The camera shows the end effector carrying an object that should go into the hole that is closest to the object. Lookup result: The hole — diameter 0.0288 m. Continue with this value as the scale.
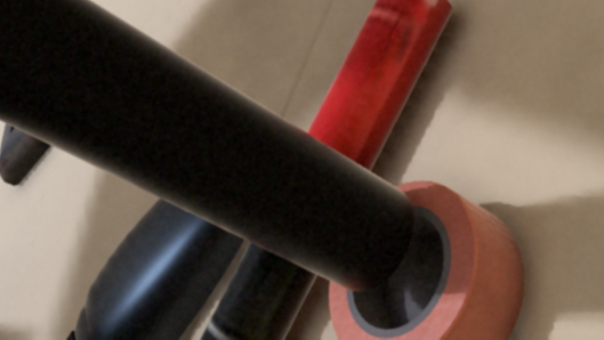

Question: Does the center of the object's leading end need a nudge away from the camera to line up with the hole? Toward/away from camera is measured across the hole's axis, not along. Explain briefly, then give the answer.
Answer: Leading end at [371, 238], hole at [395, 269]
Gap along the axis ≈ 4.7 mm
Pushed straight in, it lands at [384, 244]
Its miss has a component of 20.3 px away from the camera
Scale that way ≈ 2.84 px/mm
Offset = 20.3 / 2.84 = 7.1 mm
Answer: no
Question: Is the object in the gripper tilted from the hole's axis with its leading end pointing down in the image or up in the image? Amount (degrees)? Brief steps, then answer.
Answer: Leading end at [371, 238]
50 mm back along its center line: [212, 150]
If it were straight, that would be at [209, 158]
The difference has a component of 8.2 px up in the image
At about 4.72 px/mm, that's 8.2 / 4.72 = 1.7 mm
Its tail end leans asin(1.7 / 50) = 2° that way, so its leading end points down in the image
Answer: 2 degrees down
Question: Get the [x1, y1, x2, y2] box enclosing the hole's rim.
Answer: [352, 213, 443, 329]
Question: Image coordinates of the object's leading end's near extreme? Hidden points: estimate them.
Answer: [407, 254]
